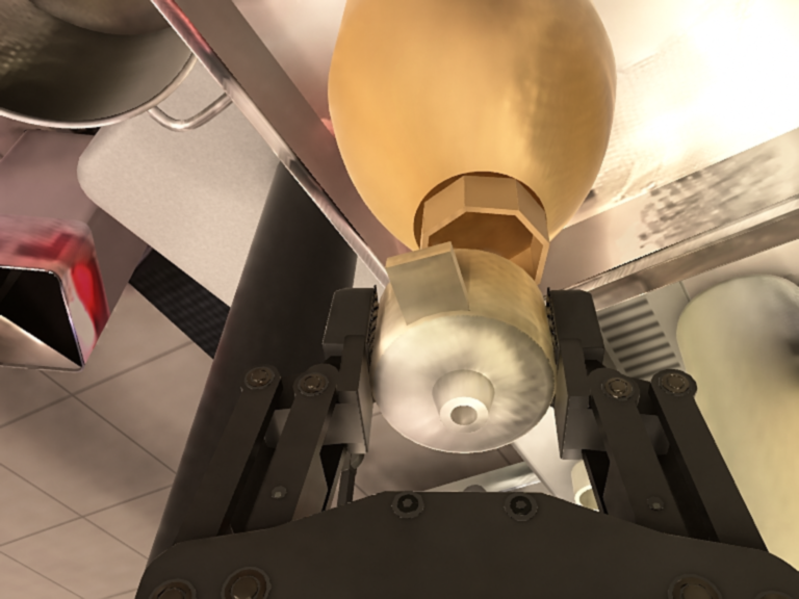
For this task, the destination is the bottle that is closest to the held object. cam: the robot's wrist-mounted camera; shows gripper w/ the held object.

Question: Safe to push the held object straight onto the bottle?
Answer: No. Tilt the held object's back end 8° away from the camera, pivoting on its leading end. Move the held object 5.4 mm right and 1.9 mm toward the camera. Then guide it straight on.
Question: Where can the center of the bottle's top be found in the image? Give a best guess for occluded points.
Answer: (482, 259)
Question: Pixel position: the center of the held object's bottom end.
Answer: (460, 318)
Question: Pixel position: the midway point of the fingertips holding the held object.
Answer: (461, 312)
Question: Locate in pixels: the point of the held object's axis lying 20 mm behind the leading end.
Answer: (463, 378)
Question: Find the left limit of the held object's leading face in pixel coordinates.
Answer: (377, 322)
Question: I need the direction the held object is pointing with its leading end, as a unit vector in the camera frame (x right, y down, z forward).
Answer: [0.05, -0.57, 0.82]
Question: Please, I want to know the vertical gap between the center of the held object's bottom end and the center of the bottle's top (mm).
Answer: 18.1
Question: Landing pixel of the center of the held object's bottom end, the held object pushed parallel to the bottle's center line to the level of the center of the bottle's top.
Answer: (460, 266)
